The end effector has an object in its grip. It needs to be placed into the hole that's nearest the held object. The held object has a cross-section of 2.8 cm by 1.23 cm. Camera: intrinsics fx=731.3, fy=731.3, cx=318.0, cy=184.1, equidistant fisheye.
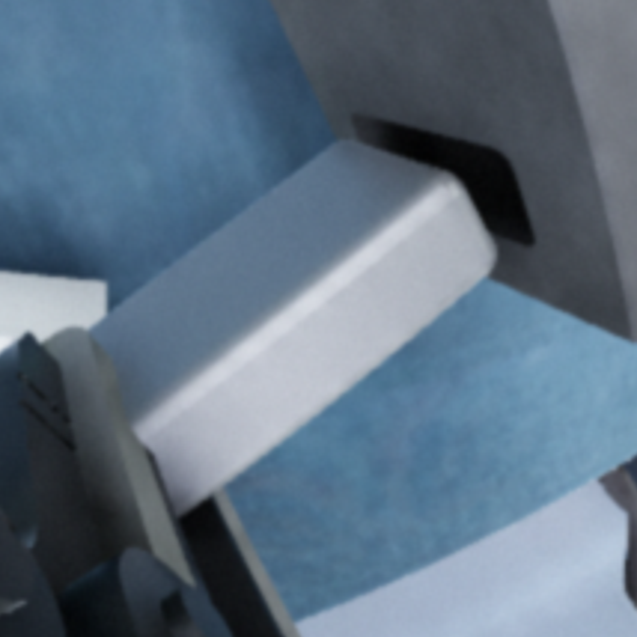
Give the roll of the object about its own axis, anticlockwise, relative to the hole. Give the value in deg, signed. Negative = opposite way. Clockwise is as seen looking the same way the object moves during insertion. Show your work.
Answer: Across its leading end, its midline runs from (394, 147) to (441, 229)
Matched to the hole, that would run from (397, 148) to (437, 227)
So it's rolled about 7° anticlockwise
=> 7
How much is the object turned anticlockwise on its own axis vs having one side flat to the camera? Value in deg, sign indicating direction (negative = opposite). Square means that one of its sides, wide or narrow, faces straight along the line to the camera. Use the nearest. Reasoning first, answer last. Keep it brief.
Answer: Across its leading end, its midline runs from (394, 147) to (441, 229)
Square to the camera, that would run from (386, 148) to (450, 230)
So it's rolled about 27° clockwise
=> -27
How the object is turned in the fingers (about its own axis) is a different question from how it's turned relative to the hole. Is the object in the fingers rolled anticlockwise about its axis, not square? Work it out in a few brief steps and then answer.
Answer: Across its leading end, its midline runs from (394, 147) to (441, 229)
Square in the fingers, that would run from (397, 148) to (437, 227)
So it's rolled about 7° anticlockwise
=> Yes
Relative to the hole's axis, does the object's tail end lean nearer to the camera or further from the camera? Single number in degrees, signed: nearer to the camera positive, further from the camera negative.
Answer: -8
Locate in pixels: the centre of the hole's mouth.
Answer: (435, 174)
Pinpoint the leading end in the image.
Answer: (418, 189)
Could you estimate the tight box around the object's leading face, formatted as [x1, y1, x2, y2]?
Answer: [344, 132, 509, 261]
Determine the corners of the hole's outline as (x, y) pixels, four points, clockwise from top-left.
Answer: (346, 110), (507, 151), (539, 251), (382, 191)
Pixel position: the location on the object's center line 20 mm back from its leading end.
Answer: (280, 297)
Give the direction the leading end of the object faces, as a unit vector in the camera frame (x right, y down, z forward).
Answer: [0.78, -0.59, 0.20]
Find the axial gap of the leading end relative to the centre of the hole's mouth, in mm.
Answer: 2.9
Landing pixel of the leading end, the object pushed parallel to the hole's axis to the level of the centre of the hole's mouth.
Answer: (436, 175)
